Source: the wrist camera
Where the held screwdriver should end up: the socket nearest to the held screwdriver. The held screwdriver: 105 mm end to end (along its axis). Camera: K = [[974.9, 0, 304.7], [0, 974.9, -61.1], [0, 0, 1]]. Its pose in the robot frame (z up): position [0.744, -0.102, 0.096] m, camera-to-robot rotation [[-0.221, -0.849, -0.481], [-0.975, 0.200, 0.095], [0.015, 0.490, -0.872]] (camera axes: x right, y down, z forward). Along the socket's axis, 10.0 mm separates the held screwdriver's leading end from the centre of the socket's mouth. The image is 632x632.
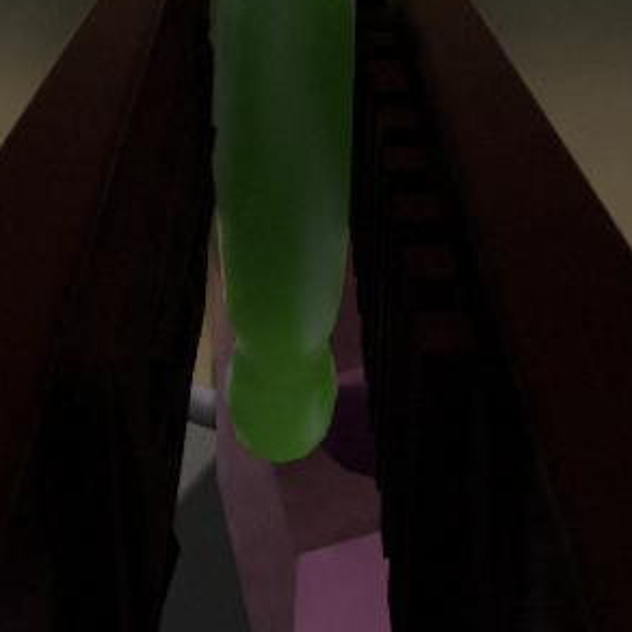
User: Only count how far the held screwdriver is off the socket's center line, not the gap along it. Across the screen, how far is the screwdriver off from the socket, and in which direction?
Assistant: 9.0 mm to the left
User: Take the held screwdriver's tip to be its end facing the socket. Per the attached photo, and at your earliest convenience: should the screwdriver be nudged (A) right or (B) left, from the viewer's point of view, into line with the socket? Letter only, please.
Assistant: A
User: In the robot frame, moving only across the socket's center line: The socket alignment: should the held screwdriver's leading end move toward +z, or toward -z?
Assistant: -z
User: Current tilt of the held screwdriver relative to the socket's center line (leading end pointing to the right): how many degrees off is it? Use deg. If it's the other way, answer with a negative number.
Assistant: 1
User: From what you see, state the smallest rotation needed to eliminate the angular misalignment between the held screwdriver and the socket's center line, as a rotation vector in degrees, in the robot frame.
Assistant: [0, 0, -1]
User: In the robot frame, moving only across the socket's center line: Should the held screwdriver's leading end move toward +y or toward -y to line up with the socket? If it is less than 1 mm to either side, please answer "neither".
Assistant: -y
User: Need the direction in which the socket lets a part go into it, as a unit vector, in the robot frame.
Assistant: [-0.97, 0.26, 0.00]
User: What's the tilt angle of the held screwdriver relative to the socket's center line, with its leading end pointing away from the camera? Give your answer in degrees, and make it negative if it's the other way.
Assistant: 0
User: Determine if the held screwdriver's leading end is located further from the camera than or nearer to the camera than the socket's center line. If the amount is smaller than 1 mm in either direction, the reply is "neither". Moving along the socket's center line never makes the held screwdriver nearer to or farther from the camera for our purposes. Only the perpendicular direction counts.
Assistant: nearer
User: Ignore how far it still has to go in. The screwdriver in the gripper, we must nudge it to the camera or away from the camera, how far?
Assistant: Away from the camera, 8.1 mm.
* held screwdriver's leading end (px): (280, 420)
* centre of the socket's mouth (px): (373, 419)
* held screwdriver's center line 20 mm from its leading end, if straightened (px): (286, 268)
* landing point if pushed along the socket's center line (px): (278, 484)
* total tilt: 1°
